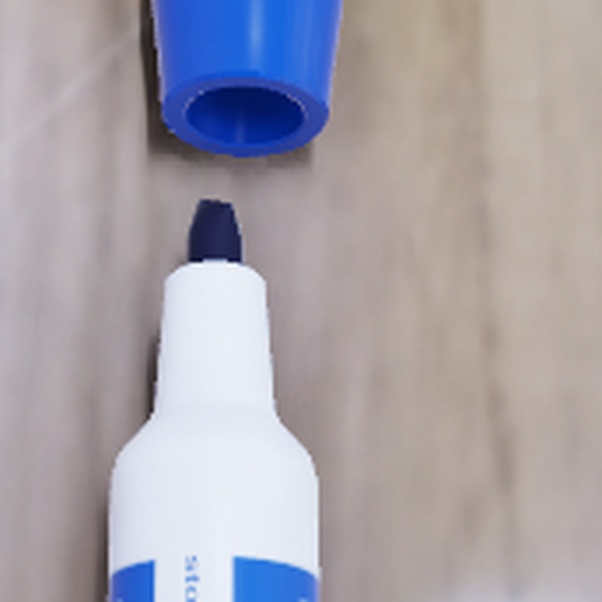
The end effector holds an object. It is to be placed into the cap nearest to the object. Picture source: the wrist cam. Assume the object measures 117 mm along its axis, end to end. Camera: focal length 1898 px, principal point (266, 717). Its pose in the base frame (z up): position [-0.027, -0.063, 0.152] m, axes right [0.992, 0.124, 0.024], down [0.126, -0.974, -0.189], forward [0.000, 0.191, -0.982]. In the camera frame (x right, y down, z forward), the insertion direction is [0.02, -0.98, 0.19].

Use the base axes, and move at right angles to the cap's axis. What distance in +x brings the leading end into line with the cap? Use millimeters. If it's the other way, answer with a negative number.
3

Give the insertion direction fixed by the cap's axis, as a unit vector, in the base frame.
[-0.10, 0.99, 0.00]

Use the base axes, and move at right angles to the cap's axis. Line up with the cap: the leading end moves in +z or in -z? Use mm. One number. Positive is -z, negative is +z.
0

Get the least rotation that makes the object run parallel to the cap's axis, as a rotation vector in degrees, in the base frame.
[-1, 0, -1]

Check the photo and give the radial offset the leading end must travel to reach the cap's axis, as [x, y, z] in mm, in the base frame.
[3.0, 0.3, -0.2]

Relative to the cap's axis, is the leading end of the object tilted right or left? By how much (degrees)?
Left, 1°

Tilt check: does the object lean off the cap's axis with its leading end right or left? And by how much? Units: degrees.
Left, 1°
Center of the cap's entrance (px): (244, 118)
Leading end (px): (209, 192)
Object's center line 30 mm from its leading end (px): (207, 514)
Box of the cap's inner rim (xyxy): [187, 88, 303, 146]
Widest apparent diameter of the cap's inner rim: 116 px
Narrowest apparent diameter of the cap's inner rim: 58 px
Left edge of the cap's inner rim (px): (186, 116)
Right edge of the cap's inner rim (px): (303, 120)
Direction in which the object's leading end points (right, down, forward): [0.00, -0.98, 0.18]
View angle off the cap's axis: 62°
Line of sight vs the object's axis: 64°
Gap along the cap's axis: 8 mm
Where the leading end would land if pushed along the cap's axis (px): (211, 116)
